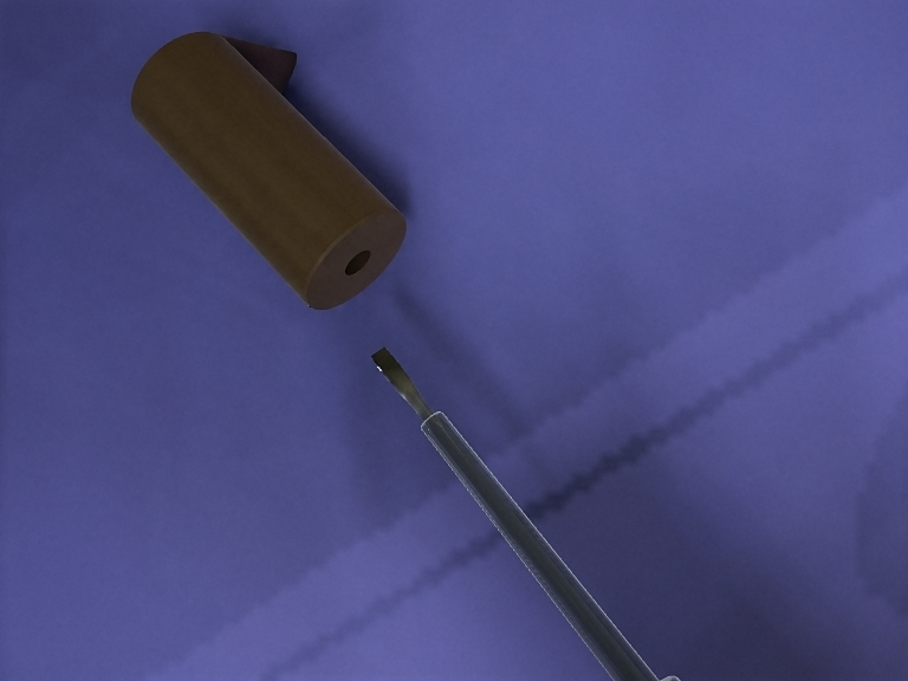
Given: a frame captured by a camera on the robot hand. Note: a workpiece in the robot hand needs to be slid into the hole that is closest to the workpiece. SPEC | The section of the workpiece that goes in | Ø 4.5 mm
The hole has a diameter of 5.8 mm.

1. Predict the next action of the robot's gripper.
Tilt the workpiece's tail end 4.8° right, pivoting on its leading end. Move the workpiece 7.9 mm right and 3.5 mm to the far side. Then slide it straight in.
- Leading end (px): (377, 351)
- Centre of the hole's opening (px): (357, 262)
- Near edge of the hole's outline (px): (353, 257)
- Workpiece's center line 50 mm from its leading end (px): (575, 603)
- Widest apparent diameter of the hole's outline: 33 px
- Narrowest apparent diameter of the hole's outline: 13 px
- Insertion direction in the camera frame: [-0.67, -0.69, 0.27]
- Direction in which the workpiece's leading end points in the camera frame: [-0.61, -0.74, 0.27]
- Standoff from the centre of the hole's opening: 15.4 mm
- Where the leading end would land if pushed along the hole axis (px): (318, 288)
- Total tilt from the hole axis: 4.8°
